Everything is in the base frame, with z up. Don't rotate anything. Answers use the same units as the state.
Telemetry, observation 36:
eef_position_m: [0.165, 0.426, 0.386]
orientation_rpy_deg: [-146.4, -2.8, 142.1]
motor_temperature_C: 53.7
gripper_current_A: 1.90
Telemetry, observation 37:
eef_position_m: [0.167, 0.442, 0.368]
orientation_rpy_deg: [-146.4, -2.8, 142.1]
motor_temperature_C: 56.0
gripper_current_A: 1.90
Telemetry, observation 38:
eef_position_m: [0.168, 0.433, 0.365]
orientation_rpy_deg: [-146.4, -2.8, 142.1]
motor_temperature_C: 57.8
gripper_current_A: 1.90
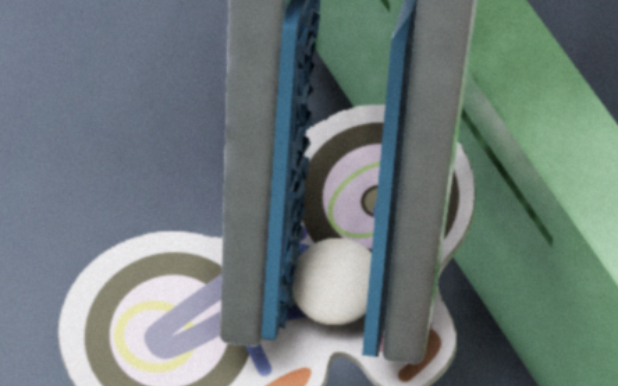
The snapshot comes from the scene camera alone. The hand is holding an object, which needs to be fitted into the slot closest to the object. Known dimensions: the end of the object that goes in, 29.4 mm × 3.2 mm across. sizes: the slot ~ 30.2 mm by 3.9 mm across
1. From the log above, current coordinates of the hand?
[0.168, 0.433, 0.365]
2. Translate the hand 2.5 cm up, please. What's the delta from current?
[0.000, 0.000, 0.025]
